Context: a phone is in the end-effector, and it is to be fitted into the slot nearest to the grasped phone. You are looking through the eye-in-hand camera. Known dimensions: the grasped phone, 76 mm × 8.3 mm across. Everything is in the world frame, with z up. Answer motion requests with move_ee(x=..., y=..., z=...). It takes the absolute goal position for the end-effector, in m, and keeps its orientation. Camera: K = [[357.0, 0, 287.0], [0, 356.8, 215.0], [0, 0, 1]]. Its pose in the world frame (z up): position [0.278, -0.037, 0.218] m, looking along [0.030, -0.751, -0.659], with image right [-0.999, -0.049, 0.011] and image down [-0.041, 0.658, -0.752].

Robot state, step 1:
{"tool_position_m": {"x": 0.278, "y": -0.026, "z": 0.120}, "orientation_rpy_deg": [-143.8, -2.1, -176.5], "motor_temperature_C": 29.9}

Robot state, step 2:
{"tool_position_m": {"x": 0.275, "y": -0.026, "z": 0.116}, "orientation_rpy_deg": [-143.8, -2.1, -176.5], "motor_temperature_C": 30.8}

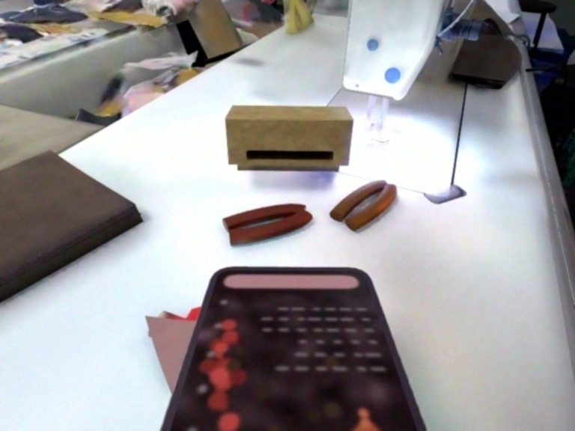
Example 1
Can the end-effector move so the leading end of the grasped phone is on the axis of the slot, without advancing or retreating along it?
move_ee(x=0.275, y=-0.026, z=0.116)
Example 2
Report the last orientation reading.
[-143.8, -2.1, -176.5]
